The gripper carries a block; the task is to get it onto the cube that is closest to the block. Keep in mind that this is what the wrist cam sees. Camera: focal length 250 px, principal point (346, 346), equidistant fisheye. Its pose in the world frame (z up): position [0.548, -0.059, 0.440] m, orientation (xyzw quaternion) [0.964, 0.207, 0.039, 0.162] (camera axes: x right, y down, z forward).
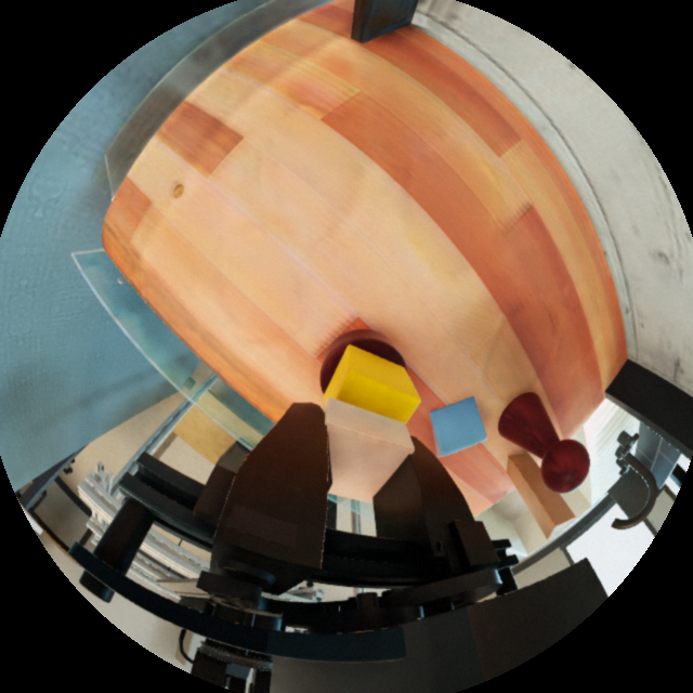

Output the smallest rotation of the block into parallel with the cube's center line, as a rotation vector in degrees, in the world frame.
[1, 0, 0]
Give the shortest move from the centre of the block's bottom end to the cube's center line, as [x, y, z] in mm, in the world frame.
[3.5, 8.3, 0.0]
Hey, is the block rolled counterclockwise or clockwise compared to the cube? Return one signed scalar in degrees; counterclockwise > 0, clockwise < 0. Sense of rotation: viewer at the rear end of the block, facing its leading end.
1
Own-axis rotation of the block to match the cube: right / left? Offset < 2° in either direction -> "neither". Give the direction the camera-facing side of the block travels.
neither
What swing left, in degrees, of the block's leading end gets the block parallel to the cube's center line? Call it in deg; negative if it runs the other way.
-1
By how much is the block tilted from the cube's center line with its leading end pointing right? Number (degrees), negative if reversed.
-1
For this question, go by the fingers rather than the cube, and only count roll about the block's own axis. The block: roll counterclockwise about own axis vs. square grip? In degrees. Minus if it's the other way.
1
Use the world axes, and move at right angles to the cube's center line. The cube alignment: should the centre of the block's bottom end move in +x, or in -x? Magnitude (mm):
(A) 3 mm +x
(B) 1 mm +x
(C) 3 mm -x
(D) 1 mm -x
A
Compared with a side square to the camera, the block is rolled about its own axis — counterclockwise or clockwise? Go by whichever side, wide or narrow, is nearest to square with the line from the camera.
clockwise
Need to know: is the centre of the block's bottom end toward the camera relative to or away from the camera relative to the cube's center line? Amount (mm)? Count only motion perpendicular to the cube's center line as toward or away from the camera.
away, 5 mm
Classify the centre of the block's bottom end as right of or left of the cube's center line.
left
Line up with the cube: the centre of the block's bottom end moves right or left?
right
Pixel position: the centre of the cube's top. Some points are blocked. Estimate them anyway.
(369, 418)
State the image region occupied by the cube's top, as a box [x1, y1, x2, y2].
[317, 370, 423, 455]
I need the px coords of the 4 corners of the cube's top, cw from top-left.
(349, 370), (423, 399), (385, 455), (317, 434)
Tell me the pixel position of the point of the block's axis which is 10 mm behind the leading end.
(352, 460)
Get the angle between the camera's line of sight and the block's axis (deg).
40°
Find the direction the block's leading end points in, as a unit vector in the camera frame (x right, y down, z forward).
[-0.02, -0.31, 0.95]
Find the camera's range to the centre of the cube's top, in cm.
9.0 cm
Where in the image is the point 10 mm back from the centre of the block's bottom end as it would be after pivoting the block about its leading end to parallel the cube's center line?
(351, 461)
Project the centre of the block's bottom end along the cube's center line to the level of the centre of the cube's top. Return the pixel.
(350, 432)
